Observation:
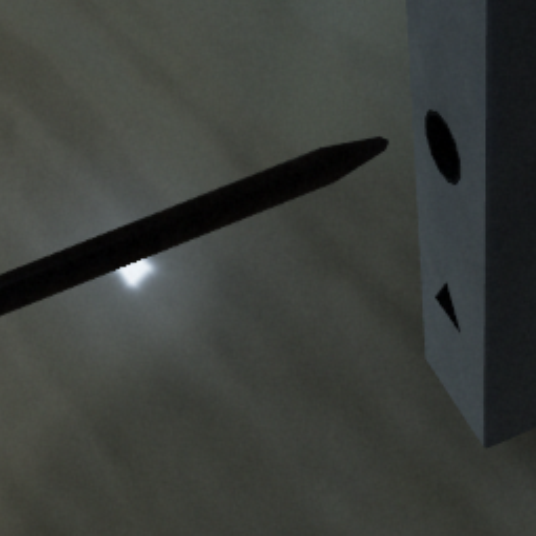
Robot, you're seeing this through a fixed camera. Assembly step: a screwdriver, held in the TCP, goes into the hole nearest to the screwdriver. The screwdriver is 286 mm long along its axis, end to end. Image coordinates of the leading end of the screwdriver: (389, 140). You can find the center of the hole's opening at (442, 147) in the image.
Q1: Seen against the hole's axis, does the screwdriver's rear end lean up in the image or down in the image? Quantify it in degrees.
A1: Down, 1 degree
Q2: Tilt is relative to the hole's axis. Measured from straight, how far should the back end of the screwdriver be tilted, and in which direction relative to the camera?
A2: 3°, toward the camera
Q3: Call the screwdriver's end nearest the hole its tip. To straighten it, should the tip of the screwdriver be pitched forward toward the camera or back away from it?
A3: The tip should be pitched back away from the camera.
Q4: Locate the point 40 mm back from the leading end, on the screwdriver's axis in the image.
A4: (109, 252)
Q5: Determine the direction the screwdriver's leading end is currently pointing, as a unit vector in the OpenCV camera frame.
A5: [0.92, -0.38, 0.10]
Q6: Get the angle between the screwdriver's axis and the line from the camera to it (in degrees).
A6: 76 degrees
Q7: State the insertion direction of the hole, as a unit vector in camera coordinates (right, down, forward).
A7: [0.92, -0.36, 0.16]
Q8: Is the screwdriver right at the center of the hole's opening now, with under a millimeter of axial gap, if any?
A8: No
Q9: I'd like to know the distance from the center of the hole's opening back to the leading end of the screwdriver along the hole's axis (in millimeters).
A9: 6 mm
